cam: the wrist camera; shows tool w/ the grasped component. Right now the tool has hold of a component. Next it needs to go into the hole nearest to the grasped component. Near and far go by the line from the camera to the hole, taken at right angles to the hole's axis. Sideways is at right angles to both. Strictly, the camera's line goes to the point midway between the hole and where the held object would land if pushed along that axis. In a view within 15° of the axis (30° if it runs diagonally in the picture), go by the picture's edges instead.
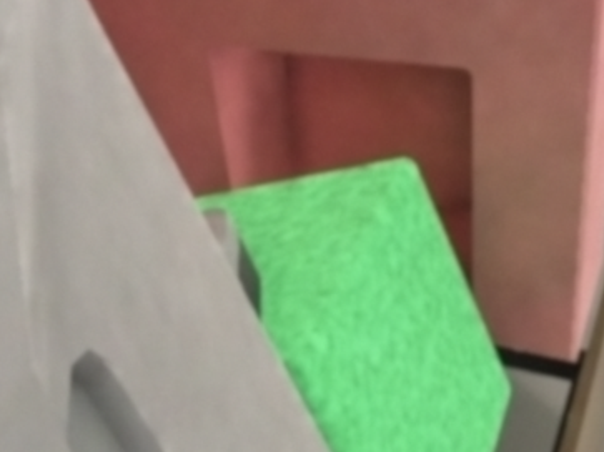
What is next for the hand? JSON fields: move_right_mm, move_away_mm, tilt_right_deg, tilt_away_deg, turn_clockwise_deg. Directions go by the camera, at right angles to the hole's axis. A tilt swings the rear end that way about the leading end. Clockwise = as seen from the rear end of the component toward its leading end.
{"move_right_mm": -12.9, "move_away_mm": -9.8, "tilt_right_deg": -2, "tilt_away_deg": 1, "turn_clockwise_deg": 19}

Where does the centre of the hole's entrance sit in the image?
[341, 175]

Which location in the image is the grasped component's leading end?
[339, 291]

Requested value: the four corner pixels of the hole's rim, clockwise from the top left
[206, 44], [472, 68], [473, 303], [243, 256]

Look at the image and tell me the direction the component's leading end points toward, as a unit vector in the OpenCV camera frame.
[0.40, -0.52, 0.75]

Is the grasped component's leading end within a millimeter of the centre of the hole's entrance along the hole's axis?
no

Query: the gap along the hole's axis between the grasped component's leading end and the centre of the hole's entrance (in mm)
20.3

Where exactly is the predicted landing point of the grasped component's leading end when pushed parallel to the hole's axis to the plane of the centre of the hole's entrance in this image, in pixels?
[372, 235]
